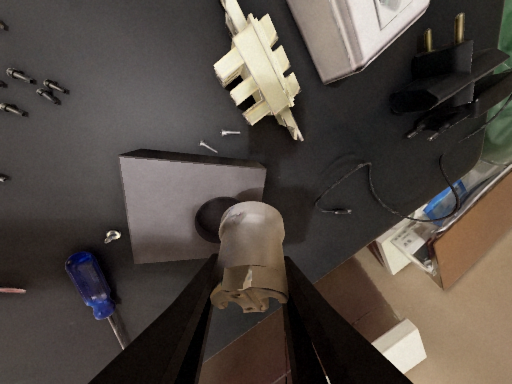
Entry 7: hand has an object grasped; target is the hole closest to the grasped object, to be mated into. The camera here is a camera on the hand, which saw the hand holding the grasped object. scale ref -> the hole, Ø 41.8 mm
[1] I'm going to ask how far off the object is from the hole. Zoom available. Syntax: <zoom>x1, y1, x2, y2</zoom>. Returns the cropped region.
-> <zoom>140, 140, 330, 330</zoom>
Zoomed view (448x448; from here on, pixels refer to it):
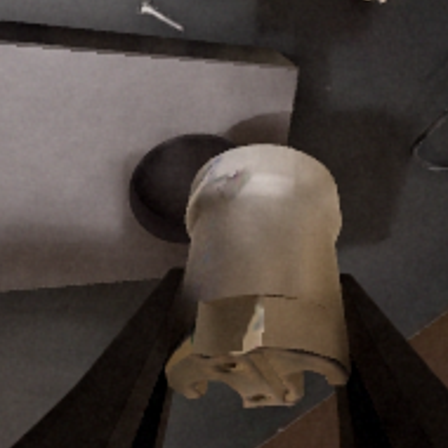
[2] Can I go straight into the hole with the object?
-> No. Tilt the object's back end 17° right and 14° to the near side, pivoting on its leading end. Shift the object 19 mm left and 5 mm to the far side. Then guide it straight in.
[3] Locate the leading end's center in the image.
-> x=264, y=196
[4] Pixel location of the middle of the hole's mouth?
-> x=195, y=191
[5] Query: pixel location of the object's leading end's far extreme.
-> x=276, y=238
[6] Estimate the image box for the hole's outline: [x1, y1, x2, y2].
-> [128, 133, 256, 243]
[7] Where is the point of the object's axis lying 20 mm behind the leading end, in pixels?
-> x=262, y=262
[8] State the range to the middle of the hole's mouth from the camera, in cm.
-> 12.4 cm
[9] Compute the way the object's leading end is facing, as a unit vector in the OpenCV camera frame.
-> [0.00, -0.62, 0.78]
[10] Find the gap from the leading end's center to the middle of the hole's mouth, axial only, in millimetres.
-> 20
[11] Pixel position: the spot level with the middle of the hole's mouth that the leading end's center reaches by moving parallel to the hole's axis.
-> x=249, y=163
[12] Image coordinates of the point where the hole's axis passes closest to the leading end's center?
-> x=200, y=231
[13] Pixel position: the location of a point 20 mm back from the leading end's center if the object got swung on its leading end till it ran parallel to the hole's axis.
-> x=284, y=243
